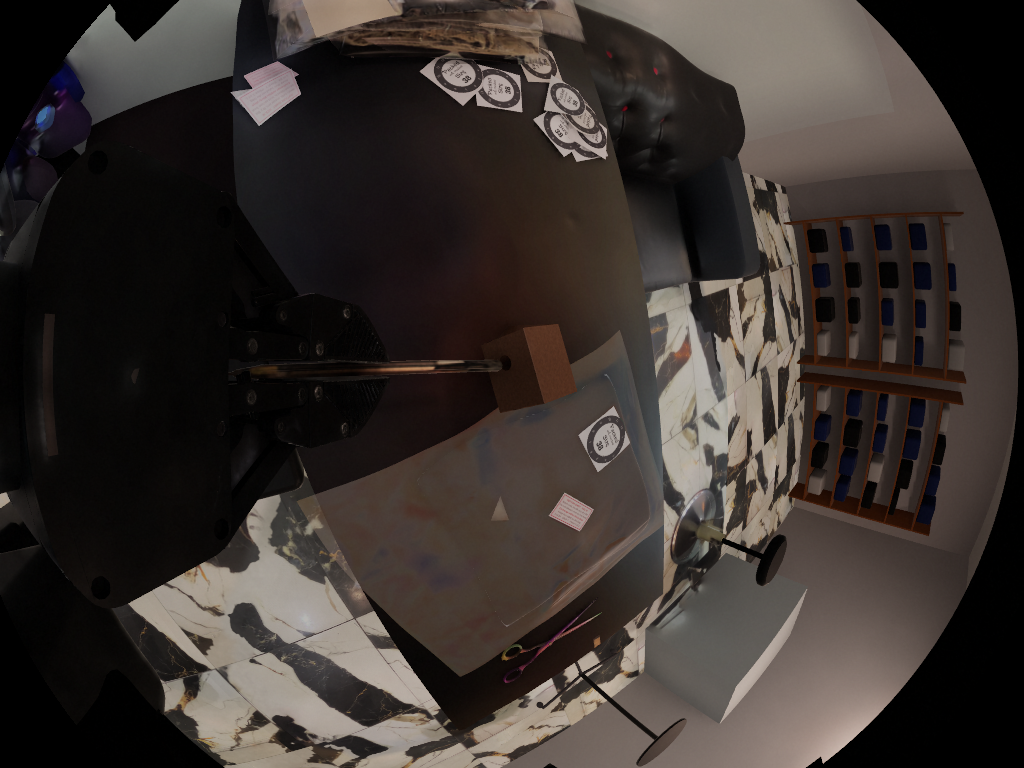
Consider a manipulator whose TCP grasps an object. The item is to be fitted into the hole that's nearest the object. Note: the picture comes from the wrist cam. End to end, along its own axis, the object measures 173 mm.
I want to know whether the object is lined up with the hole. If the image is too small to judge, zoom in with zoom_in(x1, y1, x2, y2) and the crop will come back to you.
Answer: zoom_in(430, 310, 530, 410)
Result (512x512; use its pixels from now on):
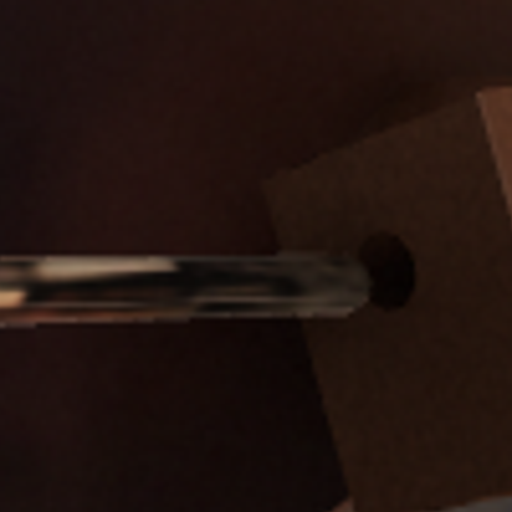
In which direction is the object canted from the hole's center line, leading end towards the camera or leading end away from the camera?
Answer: towards
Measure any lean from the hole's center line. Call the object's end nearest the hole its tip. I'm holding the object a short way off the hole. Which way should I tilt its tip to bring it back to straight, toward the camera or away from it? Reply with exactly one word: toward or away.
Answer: away
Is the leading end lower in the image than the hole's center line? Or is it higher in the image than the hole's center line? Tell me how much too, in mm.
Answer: 0.9 mm lower
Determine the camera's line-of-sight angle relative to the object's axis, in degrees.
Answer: 51.5
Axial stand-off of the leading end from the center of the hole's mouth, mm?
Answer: 8.4 mm
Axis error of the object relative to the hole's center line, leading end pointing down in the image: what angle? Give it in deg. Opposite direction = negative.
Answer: 8.7
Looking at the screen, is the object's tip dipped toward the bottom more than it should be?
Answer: Yes
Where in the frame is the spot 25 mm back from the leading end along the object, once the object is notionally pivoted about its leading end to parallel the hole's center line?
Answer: [223, 313]
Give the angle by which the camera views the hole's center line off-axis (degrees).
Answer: 42.7
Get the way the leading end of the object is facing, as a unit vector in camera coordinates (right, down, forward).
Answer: [0.76, -0.05, 0.65]
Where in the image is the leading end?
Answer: [358, 283]
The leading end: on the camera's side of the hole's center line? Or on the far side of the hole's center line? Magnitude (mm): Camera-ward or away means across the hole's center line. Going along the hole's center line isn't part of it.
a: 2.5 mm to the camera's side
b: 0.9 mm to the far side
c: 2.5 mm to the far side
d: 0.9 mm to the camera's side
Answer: a
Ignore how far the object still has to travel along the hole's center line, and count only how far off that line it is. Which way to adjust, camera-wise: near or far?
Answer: Far.
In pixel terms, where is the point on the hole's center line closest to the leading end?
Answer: [344, 279]
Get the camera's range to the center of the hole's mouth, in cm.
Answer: 26.8 cm
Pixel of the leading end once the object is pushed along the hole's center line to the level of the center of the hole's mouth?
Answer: [399, 274]
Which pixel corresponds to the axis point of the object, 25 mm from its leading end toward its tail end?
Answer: [202, 287]
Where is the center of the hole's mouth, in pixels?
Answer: [385, 270]
